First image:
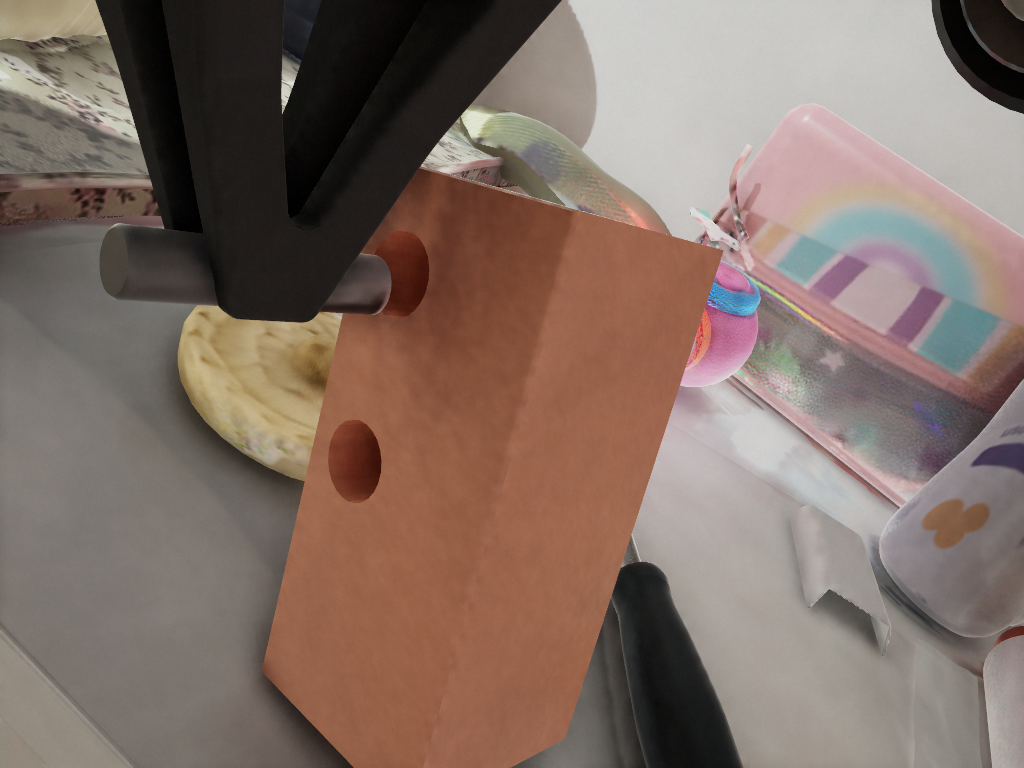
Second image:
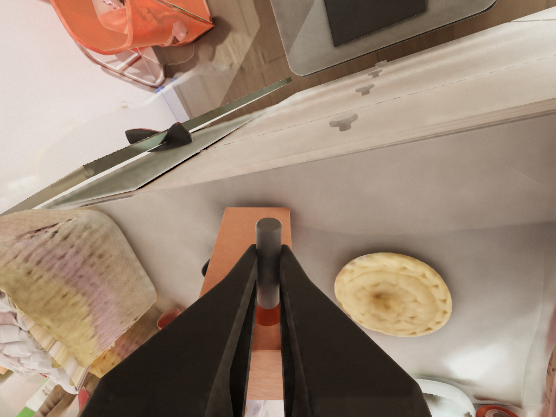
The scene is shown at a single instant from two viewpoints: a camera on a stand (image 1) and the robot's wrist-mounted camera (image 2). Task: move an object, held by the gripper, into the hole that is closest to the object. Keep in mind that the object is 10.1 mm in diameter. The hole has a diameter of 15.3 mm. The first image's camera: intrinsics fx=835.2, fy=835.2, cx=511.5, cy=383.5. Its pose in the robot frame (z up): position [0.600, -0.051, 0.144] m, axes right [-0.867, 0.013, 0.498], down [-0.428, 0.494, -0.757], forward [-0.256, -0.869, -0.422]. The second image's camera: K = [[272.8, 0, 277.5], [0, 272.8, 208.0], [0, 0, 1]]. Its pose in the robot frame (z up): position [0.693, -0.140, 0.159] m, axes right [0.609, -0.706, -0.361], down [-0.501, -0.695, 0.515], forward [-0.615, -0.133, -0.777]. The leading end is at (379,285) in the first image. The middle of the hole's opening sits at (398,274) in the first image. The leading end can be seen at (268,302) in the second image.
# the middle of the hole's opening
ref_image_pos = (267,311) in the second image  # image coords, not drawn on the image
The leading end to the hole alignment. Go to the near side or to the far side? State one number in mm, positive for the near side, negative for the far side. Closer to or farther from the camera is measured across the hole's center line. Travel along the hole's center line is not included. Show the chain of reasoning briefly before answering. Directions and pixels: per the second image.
The second image: leading end at (268,302), hole at (267,311)
The first image: leading end at (379,285), hole at (398,274)
Let g be the gap along the axis, d the offset away from the second image's camera, and s the offset to the right in the second image
s ≈ 0.3 mm
In the second image it looks 4.0 mm out along the axis: 0.58 g + 0.81 d = 4.0
In the first image it looks 2.4 mm across the axis (down is positive): 0.99 d - 0.11 s = 2.4
Solving: g = 3.5 mm, d = 2.5 mm
Answer: +2.5
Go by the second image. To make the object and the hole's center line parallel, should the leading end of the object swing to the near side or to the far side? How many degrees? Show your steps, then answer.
If it were straight, the object would be seen about 37° from end-on
It's seen about 39° from end-on
Its rear end leans 39 - 37 = 2° to the far side, so its leading end points to the near side
Answer: Far side, 2°
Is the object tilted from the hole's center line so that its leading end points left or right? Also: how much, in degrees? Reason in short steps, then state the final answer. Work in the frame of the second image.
Leading end at (268,302)
30 mm back along its center line: (268,253)
If it were straight, that would be at (267,254)
The difference has a component of 1.5 px right
At about 2.46 px/mm, that's 1.5 / 2.46 = 0.6 mm
Its rear end leans asin(0.6 / 30) = 1° that way, so its leading end points left
Answer: Left, 1°
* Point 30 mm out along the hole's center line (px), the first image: (244,253)
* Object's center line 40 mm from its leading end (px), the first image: (147,264)
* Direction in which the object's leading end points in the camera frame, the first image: [0.67, -0.02, 0.74]
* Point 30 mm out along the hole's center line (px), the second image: (266,265)
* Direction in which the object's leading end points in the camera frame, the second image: [-0.02, 0.85, 0.53]
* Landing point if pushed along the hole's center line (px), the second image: (268,306)
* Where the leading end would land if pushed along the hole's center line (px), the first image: (394,287)
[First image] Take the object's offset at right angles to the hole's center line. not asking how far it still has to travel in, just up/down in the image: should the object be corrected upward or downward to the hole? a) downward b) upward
b
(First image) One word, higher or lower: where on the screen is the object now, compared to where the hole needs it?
lower
